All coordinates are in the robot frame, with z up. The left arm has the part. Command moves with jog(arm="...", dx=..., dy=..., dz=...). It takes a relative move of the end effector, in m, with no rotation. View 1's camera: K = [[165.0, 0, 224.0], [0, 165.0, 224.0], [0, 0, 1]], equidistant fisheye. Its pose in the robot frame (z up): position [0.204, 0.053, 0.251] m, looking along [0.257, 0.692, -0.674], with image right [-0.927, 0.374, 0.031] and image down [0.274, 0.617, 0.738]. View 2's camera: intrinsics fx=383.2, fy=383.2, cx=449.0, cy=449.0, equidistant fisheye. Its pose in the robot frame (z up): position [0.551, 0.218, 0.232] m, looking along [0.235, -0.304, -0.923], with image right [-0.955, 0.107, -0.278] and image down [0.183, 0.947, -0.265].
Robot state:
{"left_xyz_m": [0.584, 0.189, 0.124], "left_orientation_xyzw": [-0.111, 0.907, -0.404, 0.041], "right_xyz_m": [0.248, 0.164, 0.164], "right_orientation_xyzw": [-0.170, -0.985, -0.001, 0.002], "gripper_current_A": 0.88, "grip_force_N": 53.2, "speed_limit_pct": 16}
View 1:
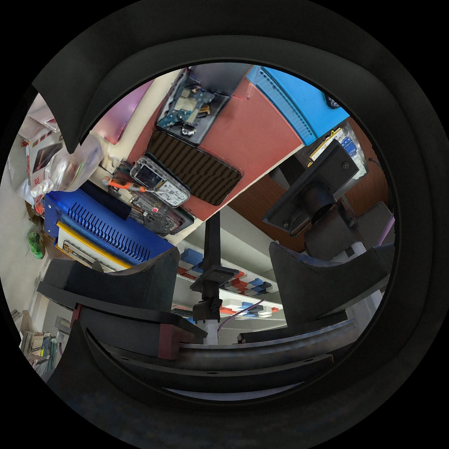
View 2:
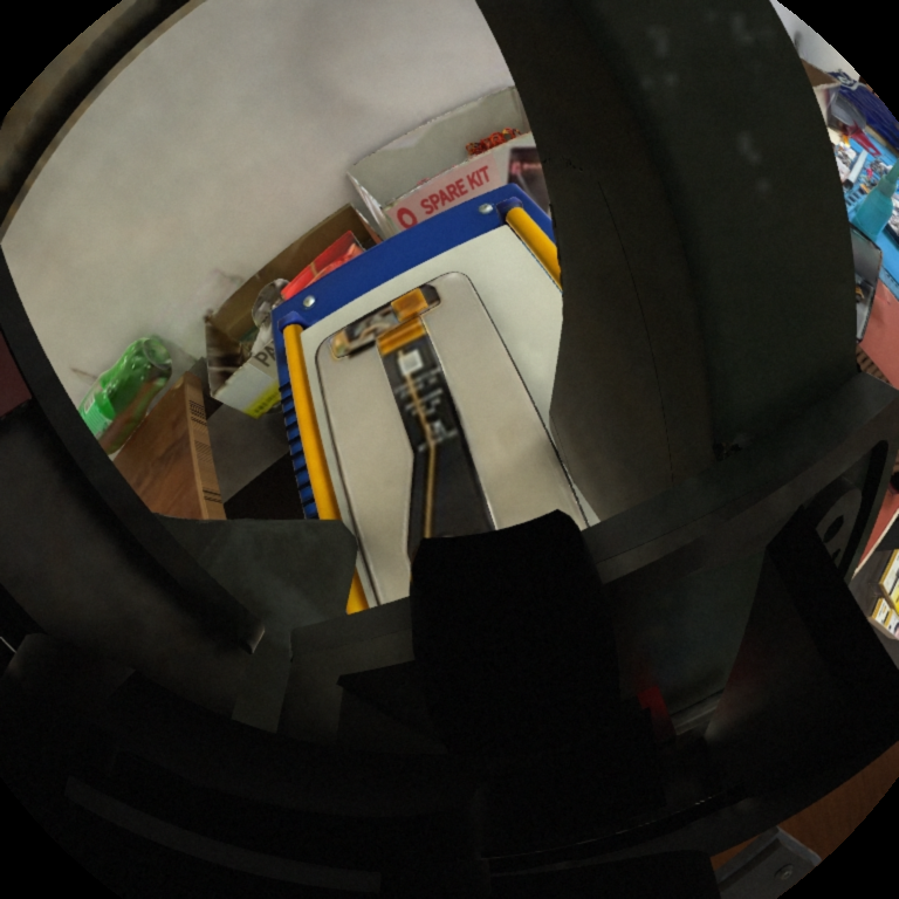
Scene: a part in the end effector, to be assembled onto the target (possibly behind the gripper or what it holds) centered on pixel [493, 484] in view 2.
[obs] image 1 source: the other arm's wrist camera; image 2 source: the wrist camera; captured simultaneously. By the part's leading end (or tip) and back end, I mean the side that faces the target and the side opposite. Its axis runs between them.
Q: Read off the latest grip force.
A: 53.2 N

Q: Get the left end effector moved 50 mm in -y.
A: jog(arm="left", dx=0.000, dy=-0.050, dz=0.000)

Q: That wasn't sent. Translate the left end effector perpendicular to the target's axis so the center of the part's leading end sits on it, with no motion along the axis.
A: jog(arm="left", dx=-0.015, dy=0.002, dz=0.000)
